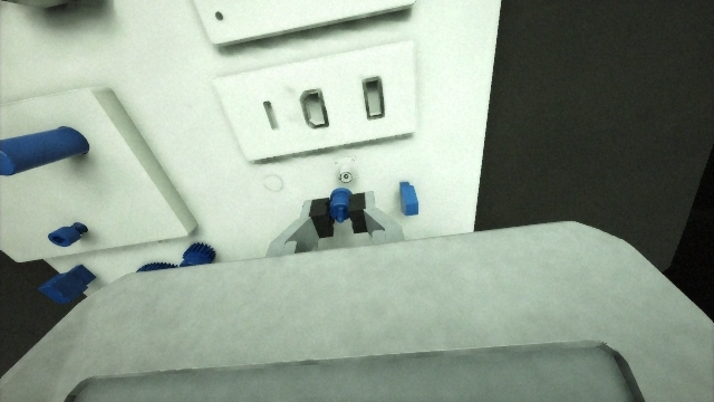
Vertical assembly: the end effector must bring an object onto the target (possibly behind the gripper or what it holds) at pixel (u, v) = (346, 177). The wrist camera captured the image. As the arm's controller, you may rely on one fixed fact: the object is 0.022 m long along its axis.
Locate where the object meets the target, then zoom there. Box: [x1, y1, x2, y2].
[280, 130, 400, 250]
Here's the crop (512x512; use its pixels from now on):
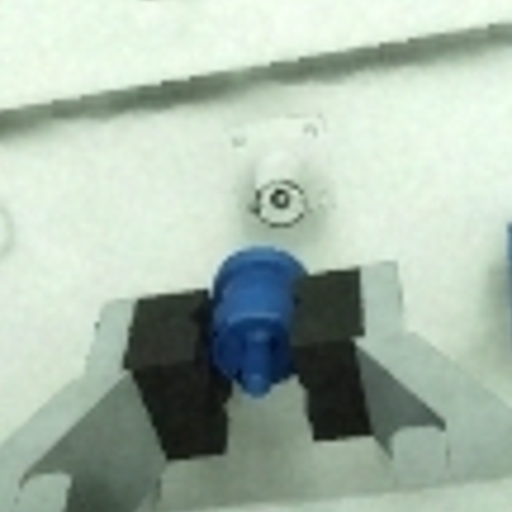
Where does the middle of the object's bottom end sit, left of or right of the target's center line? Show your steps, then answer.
Leading end at [263, 285], target at [280, 205]
Gap along the axis ≈ 15.8 mm
Pushed straight on, it lands at [265, 238]
Its miss has a component of 14.1 px left
Scale that way ≈ 6.18 px/mm
Offset = 14.1 / 6.18 = 2.3 mm
Final answer: left
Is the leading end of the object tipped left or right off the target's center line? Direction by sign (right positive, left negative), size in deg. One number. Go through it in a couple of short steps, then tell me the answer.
Leading end at [263, 285]
20 mm back along its center line: [257, 376]
If it were straight, that would be at [259, 358]
The difference has a component of 1.6 px left
At about 7.59 px/mm, that's 1.6 / 7.59 = 0.2 mm
Its rear end leans asin(0.2 / 20) = 1° that way, so its leading end points right
Final answer: 1
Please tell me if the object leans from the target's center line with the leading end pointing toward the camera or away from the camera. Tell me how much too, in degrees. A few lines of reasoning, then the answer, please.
If it were straight, the object would be seen about 29° from end-on
It's seen about 37° from end-on
Its rear end leans 37 - 29 = 8° away from the camera, so its leading end points toward the camera
Final answer: toward, 8°
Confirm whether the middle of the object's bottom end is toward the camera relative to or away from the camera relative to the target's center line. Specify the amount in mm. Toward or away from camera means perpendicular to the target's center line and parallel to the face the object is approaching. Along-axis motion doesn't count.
away, 6.1 mm
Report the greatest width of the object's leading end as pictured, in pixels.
99 px
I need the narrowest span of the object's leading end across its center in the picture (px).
78 px
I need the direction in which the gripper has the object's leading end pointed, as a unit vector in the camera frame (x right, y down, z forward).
[-0.01, -0.62, 0.78]
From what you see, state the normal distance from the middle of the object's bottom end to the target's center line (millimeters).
6.5 mm
